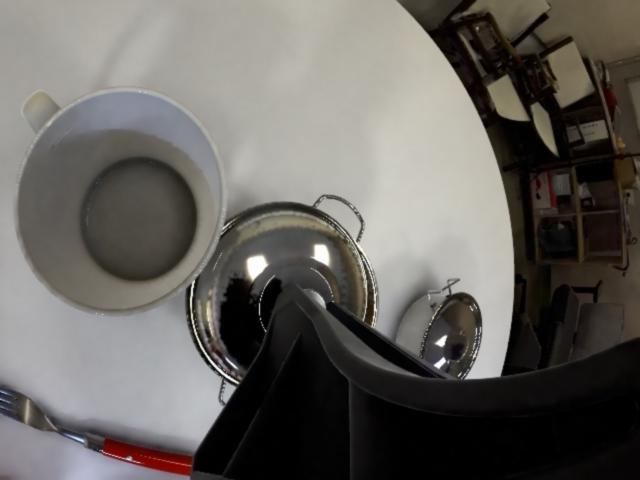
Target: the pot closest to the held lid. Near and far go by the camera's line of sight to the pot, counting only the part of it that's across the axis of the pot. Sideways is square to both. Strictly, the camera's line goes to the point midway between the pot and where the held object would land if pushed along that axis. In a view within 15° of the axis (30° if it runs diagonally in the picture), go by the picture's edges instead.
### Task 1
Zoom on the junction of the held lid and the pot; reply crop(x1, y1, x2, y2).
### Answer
crop(50, 90, 440, 480)
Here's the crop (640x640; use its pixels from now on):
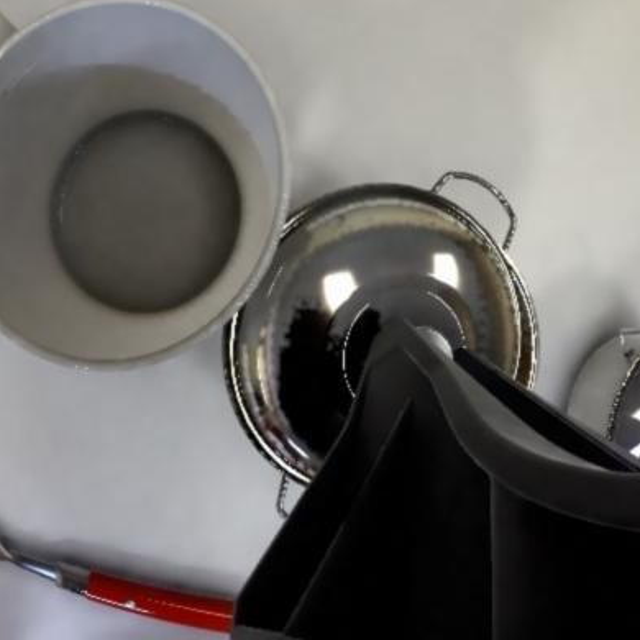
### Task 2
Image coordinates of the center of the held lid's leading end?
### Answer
[390, 349]
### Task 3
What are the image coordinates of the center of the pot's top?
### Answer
[417, 366]
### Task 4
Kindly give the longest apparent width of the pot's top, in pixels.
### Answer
306
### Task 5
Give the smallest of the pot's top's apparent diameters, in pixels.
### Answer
274
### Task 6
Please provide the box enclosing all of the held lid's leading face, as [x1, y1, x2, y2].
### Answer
[221, 183, 522, 499]
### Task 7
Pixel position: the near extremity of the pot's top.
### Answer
[273, 300]
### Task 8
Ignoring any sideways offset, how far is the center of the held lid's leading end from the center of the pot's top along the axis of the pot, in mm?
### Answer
3 mm
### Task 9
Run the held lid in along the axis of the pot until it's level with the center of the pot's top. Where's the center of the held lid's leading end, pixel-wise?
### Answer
[386, 347]
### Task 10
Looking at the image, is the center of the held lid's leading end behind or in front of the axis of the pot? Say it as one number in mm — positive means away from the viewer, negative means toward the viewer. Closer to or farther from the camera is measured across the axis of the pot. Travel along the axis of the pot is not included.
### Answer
-12
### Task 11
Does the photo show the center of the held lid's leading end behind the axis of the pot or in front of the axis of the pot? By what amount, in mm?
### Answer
12 mm in front
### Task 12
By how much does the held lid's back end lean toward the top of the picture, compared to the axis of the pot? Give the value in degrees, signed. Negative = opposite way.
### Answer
0
